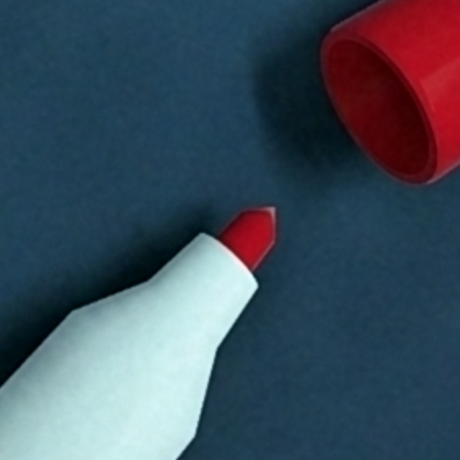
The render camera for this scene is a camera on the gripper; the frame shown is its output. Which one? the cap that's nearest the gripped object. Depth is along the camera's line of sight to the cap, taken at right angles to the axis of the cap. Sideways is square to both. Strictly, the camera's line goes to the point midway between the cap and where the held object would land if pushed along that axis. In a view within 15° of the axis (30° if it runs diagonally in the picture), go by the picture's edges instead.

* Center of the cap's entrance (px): (375, 107)
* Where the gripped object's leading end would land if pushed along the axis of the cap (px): (376, 140)
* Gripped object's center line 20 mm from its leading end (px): (119, 387)

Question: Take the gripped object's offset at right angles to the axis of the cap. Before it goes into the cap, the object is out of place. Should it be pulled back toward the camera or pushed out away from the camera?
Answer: Pulled back
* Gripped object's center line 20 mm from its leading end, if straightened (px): (79, 333)

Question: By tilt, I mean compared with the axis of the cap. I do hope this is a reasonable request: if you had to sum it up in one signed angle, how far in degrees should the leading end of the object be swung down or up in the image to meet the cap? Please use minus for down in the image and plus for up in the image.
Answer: -15°

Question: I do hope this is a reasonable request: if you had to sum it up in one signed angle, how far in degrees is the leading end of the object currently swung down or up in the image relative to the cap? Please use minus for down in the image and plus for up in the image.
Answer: +15°
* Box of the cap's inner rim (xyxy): [327, 39, 429, 174]
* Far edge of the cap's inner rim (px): (349, 125)
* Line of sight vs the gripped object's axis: 74 degrees
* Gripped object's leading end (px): (274, 206)
